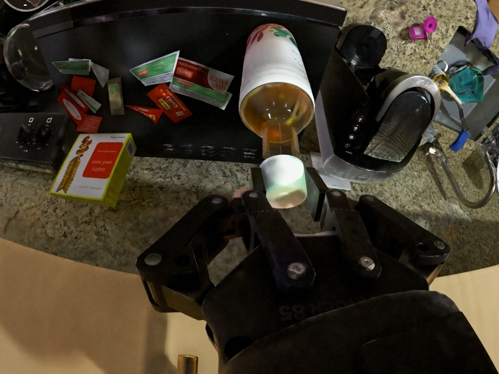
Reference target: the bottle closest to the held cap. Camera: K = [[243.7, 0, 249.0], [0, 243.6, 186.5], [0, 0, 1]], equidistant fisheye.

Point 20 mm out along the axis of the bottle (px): (282, 179)
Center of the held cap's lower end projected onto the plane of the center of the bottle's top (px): (280, 160)
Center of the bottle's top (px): (281, 156)
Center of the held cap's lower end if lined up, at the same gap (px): (281, 164)
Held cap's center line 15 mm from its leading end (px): (282, 186)
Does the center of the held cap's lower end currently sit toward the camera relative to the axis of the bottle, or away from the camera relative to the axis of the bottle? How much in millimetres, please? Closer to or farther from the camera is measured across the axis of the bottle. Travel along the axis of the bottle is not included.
4.2 mm away
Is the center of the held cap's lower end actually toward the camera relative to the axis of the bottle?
No
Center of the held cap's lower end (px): (281, 168)
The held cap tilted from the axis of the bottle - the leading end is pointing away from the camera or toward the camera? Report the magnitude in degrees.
1 degree toward
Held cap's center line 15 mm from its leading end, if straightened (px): (282, 186)
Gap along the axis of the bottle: 7.8 mm
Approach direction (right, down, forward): [0.02, -0.83, 0.55]
